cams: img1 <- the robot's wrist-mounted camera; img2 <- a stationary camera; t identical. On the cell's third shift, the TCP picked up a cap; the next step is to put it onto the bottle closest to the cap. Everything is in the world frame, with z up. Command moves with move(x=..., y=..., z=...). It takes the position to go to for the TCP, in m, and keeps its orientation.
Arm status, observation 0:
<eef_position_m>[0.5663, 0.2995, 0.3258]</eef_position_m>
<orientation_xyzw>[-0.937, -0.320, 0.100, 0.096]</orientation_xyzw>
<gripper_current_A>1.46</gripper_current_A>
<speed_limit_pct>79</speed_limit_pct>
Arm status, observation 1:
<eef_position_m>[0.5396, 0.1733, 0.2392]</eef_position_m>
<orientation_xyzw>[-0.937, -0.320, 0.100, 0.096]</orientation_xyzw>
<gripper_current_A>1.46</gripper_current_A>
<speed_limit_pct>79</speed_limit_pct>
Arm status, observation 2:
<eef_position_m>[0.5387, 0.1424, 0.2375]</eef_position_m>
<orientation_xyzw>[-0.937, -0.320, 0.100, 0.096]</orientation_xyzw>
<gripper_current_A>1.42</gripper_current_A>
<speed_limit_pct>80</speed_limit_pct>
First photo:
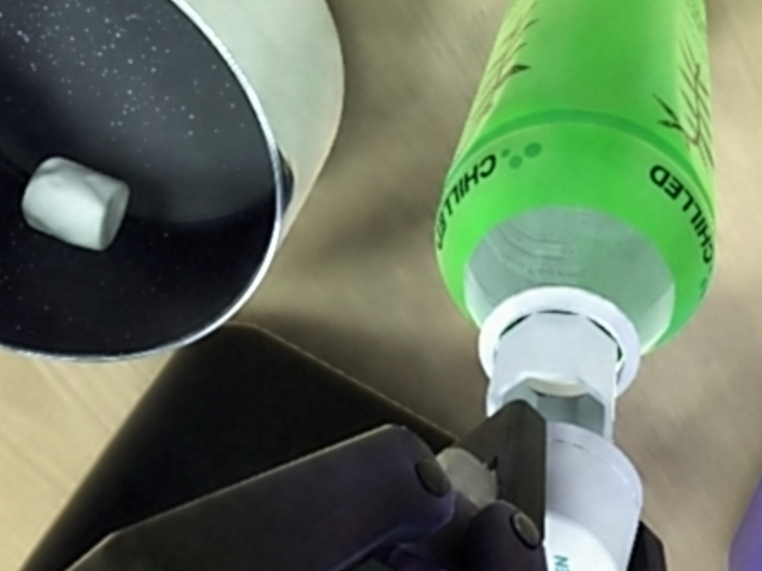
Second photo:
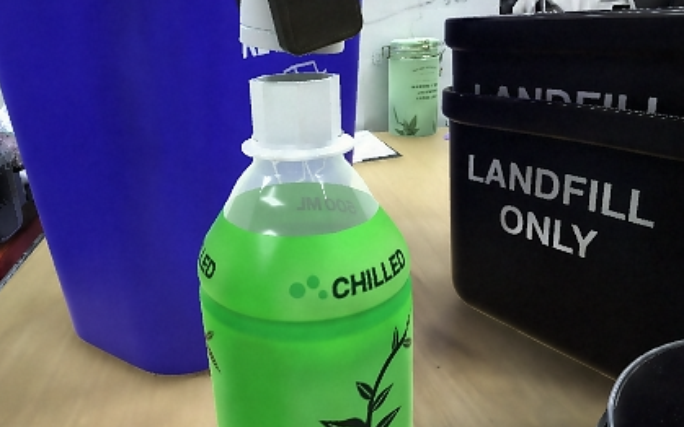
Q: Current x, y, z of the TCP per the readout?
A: [0.5387, 0.1424, 0.2375]
